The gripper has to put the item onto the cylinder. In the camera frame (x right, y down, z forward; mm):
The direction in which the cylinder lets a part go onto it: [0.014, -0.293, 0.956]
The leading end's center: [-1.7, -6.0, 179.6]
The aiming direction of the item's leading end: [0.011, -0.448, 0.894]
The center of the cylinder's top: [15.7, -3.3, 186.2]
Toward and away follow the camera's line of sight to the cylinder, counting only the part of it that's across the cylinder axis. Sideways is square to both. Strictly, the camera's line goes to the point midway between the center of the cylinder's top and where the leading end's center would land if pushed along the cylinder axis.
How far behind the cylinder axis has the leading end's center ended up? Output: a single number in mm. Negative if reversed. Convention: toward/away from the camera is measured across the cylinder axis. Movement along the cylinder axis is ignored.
-6
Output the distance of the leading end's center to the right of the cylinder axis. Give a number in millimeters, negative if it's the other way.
-17
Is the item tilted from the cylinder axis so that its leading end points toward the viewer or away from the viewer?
toward
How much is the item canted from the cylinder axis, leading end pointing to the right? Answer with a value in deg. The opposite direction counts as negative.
1
